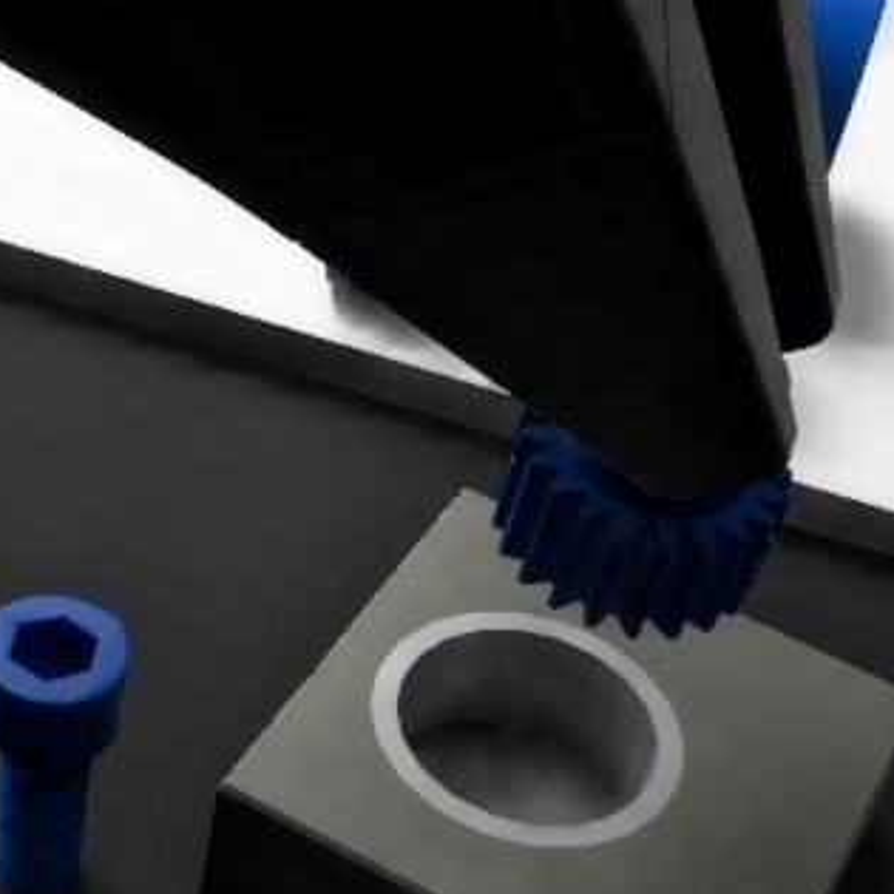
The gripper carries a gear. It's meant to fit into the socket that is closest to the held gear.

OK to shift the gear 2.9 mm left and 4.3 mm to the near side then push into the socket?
Yes. It's already straight, so go ahead.
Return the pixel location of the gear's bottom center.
(622, 543)
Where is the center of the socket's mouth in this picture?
(527, 723)
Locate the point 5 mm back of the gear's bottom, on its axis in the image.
(638, 499)
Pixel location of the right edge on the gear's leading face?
(751, 587)
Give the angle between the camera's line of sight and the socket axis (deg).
45°
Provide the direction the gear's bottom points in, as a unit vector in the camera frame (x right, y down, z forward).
[-0.14, 0.72, 0.68]
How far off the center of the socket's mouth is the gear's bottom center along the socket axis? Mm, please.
19.4 mm
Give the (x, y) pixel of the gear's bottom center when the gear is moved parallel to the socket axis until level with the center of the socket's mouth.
(569, 701)
